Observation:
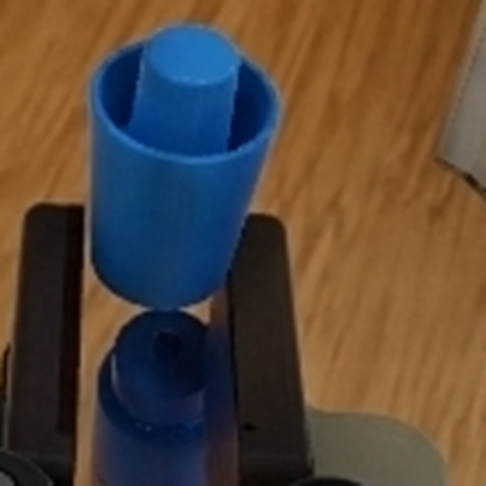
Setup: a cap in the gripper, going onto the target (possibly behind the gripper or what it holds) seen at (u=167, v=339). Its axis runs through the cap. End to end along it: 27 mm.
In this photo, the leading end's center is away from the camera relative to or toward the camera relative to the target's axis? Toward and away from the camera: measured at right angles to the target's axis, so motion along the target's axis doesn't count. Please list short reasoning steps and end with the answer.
Leading end at (159, 259), target at (167, 339)
Gap along the axis ≈ 19.3 mm
Pushed straight on, it lands at (151, 350)
Its miss has a component of 12.4 px toward the camera
Scale that way ≈ 7.64 px/mm
Offset = 12.4 / 7.64 = 1.6 mm
So: Toward
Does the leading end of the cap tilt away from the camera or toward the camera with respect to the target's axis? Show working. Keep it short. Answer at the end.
Leading end at (159, 259)
20 mm back along its center line: (182, 113)
If it were straight, that would be at (168, 143)
The difference has a component of 33.7 px away from the camera
At about 8.59 px/mm, that's 33.7 / 8.59 = 3.9 mm
Its upper end leans asin(3.9 / 20) = 11° that way, so its leading end points toward the camera
So: Toward
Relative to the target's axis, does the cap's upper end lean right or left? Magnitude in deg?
3 degrees right
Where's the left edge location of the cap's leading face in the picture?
(89, 250)
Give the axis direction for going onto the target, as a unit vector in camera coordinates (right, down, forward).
[0.00, 0.52, 0.85]
